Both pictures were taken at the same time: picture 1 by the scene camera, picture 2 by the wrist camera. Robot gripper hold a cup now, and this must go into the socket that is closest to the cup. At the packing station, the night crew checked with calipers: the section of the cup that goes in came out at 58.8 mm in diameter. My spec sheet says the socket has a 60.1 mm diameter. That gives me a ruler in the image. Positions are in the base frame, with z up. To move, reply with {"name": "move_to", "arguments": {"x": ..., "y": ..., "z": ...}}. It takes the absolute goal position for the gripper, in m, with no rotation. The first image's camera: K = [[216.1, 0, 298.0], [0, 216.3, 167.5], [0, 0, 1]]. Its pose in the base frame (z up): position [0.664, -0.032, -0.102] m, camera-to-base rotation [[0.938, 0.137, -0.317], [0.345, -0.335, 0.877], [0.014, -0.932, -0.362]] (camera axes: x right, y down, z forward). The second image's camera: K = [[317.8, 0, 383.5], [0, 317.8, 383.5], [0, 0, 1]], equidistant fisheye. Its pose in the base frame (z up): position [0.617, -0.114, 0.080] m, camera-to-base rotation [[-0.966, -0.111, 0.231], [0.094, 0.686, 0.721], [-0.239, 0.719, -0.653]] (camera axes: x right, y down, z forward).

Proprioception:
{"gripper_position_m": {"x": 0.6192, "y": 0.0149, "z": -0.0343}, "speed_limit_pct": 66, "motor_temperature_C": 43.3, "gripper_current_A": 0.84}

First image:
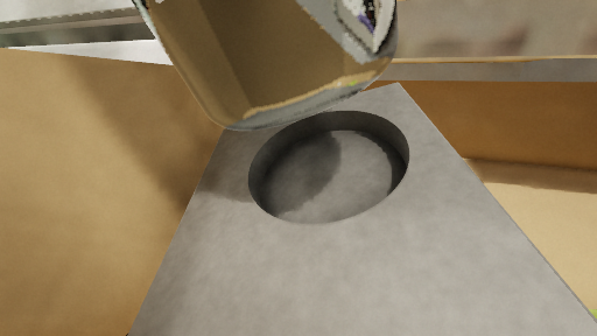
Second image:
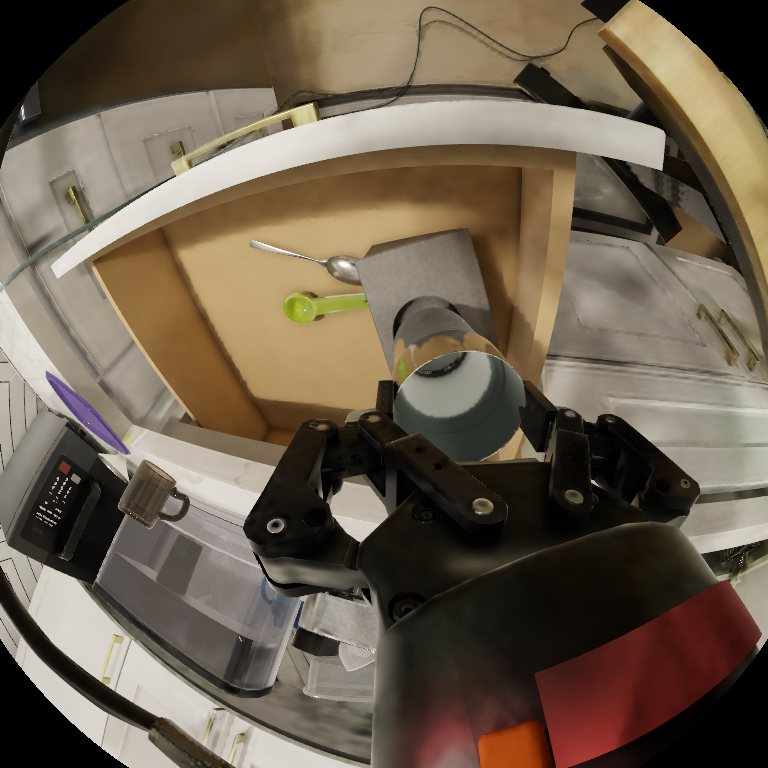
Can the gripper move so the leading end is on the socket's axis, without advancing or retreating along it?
{"name": "move_to", "arguments": {"x": 0.6213, "y": 0.0118, "z": -0.0355}}
